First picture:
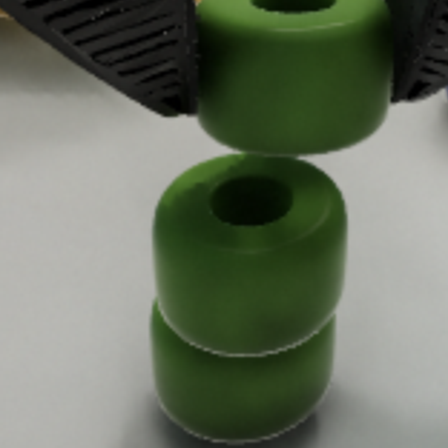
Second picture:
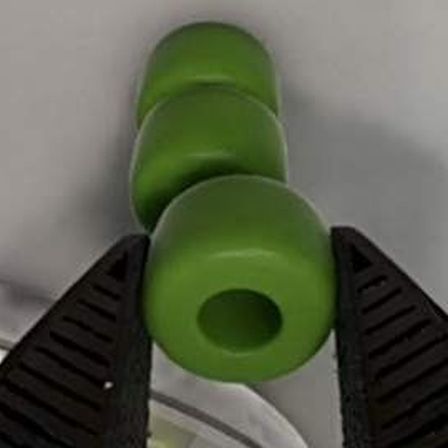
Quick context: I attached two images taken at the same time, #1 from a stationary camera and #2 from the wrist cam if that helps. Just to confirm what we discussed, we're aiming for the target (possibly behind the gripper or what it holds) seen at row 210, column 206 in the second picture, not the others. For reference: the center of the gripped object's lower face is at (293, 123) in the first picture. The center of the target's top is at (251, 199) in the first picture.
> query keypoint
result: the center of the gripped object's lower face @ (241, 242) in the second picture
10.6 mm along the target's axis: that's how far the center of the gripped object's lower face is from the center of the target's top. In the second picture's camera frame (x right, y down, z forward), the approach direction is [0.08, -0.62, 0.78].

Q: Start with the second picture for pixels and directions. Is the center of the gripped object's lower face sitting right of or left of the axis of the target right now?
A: Right
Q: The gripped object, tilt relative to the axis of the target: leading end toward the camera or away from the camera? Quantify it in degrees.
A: 12° away
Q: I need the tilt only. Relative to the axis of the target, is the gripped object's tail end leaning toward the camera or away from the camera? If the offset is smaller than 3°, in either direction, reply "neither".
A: Toward
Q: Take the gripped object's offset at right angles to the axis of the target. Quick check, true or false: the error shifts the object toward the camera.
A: True
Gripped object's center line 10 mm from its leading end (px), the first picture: (293, 59)
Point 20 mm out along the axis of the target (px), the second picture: (199, 302)
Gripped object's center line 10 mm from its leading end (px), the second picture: (240, 282)
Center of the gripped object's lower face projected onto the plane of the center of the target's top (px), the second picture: (243, 195)
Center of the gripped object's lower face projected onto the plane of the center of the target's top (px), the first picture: (292, 182)
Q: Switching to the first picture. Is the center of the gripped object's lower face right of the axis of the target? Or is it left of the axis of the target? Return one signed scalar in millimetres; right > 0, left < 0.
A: 5.9
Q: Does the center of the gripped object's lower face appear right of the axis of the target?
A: Yes
